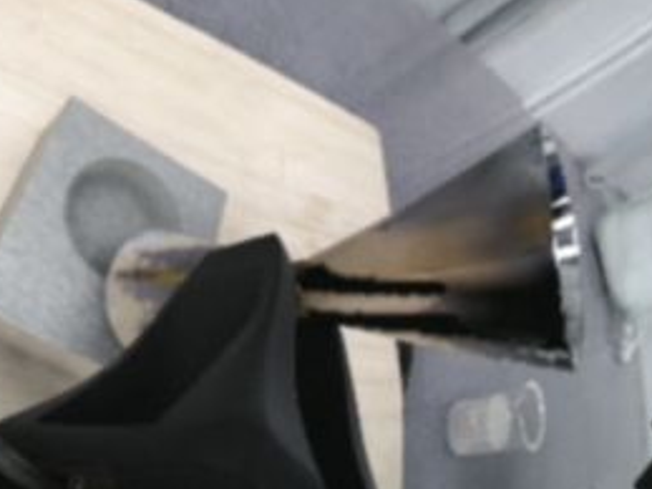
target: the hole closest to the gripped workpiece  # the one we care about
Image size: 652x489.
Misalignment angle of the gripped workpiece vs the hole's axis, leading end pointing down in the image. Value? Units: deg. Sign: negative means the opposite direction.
-11

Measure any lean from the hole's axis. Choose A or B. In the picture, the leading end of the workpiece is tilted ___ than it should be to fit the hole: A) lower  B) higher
B

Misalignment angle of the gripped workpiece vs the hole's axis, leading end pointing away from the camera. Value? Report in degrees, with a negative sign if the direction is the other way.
-4

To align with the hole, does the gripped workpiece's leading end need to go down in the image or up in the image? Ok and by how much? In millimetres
27.0 mm up

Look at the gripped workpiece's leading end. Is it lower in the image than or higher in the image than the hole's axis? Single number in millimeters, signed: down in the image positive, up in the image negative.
27.0
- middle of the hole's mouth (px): (126, 218)
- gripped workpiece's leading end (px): (161, 296)
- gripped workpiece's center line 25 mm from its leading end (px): (221, 293)
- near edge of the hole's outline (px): (69, 239)
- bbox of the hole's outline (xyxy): [64, 157, 181, 283]
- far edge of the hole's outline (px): (174, 199)
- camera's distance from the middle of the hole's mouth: 16.8 cm
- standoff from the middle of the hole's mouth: 6.1 mm
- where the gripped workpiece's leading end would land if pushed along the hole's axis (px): (151, 299)
